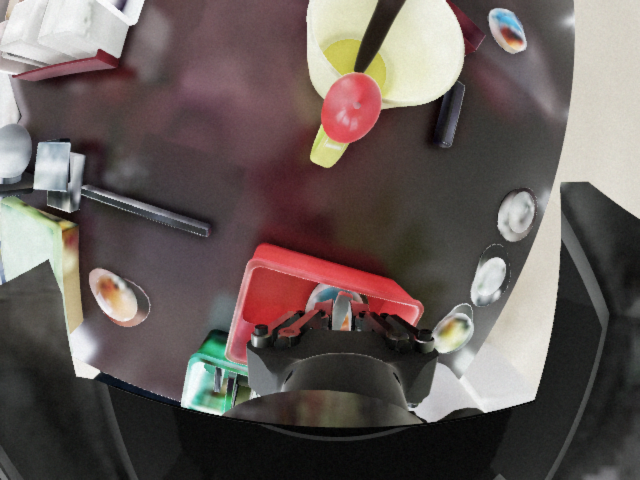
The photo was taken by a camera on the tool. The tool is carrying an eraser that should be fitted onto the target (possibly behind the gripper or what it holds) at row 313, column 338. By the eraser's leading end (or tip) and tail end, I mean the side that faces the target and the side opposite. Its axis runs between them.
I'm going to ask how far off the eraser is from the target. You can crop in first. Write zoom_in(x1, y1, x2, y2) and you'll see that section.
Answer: zoom_in(280, 230, 390, 340)
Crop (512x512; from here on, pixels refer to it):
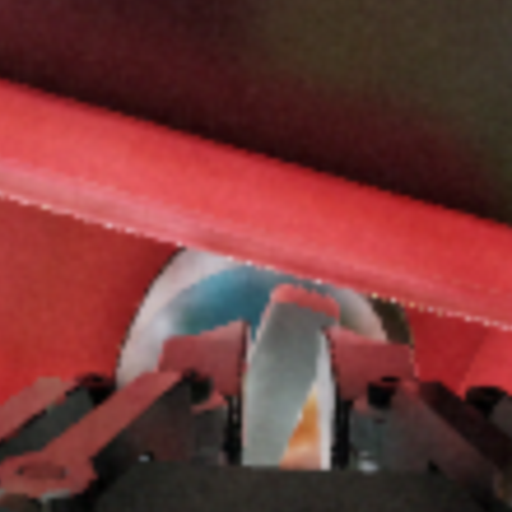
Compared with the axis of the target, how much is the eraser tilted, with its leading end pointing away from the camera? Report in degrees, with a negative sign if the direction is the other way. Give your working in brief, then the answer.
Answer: Leading end at (277, 370)
10 mm back along its center line: (275, 394)
If it were straight, that would be at (287, 398)
The difference has a component of 7.1 px towards the camera
At about 4.5 px/mm, that's 7.1 / 4.5 = 1.6 mm
Its tail end leans asin(1.6 / 10) = 9° that way, so its leading end points away from the camera
Answer: 9
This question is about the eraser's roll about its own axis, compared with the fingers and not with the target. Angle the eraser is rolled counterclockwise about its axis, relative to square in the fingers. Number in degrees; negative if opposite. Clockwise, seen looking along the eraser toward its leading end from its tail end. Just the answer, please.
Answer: -18
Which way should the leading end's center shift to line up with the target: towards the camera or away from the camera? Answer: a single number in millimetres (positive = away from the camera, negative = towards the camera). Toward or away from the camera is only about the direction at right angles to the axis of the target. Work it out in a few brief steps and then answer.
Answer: Leading end at (277, 370), target at (270, 390)
Gap along the axis ≈ 14.9 mm
Pushed straight on, it lands at (262, 331)
Its miss has a component of 57.9 px towards the camera
Scale that way ≈ 4.15 px/mm
Offset = 57.9 / 4.15 = 14.0 mm
Answer: 14.0
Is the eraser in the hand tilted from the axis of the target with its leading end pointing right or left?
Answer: right
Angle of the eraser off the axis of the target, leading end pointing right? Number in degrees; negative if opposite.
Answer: 10
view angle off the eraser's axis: 26 degrees
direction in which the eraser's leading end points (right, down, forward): [0.09, -0.20, 0.97]
